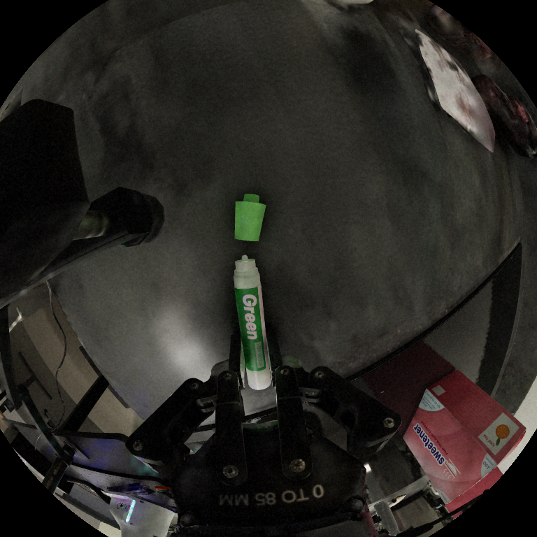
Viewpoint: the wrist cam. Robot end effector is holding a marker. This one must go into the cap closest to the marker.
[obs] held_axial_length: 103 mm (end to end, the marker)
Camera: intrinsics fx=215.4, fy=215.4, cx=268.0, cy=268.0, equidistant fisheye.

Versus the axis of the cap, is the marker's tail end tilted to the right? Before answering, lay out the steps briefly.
Leading end at (244, 254)
50 mm back along its center line: (252, 326)
If it were straight, that would be at (237, 325)
The difference has a component of 14.3 px to the right
At about 1.43 px/mm, that's 14.3 / 1.43 = 10.0 mm
Its tail end leans asin(10.0 / 50) = 12° that way, so its leading end points to the left
Answer: Yes
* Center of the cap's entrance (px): (246, 239)
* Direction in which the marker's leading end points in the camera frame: [-0.08, -0.98, -0.19]
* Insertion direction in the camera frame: [0.12, -0.97, -0.21]
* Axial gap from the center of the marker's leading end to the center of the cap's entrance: 10.0 mm
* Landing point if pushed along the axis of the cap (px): (246, 239)
